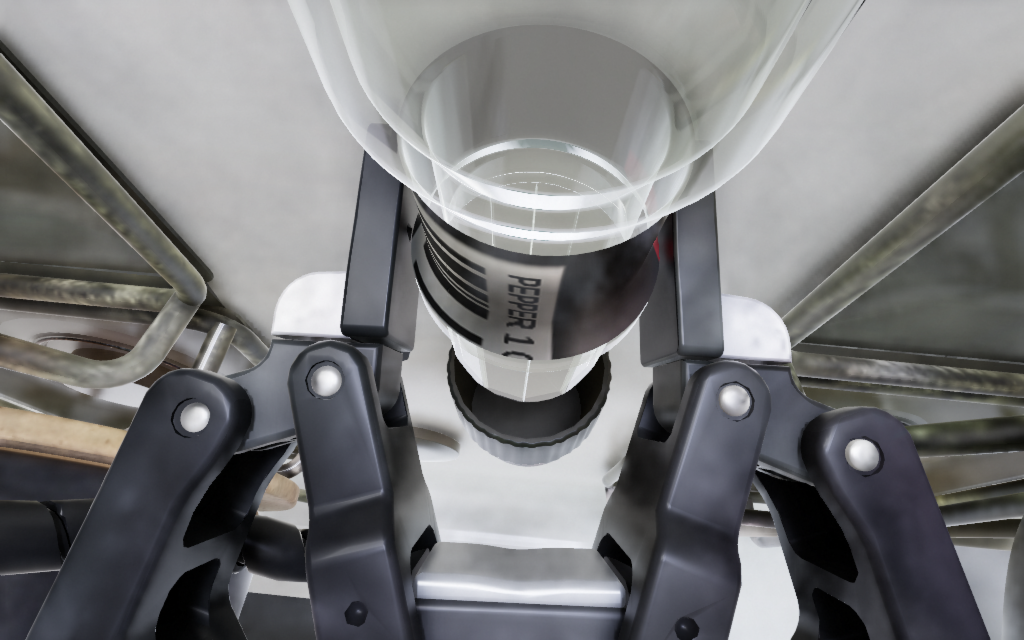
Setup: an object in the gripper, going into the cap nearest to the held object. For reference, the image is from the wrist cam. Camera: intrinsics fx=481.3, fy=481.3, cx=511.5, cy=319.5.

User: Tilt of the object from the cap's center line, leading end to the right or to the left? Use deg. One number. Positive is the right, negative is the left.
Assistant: -1.3
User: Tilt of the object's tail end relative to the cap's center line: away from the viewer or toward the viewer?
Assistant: toward
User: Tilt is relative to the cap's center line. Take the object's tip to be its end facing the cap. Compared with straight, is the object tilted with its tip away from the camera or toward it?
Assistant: It's tilted with its tip away from the camera.
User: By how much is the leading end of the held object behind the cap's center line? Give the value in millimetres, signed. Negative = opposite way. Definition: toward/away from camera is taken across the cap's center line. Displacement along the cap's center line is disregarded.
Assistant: 6
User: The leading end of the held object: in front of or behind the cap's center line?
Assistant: behind
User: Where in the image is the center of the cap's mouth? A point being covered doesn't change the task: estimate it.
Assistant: [528, 364]
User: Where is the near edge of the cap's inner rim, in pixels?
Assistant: [525, 438]
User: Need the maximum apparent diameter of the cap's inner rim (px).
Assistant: 149 px
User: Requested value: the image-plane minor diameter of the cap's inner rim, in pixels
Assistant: 137 px
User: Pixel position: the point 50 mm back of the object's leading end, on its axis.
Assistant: [538, 216]
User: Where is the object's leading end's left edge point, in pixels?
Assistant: [454, 327]
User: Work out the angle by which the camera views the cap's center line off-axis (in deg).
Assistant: 23.4°
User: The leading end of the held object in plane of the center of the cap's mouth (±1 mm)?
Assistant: no
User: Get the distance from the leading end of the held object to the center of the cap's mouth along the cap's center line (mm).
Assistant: 7 mm
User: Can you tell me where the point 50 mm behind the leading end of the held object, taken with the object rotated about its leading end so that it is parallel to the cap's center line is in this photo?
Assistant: [532, 191]
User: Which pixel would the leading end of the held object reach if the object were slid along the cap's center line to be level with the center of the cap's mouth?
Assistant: [526, 344]
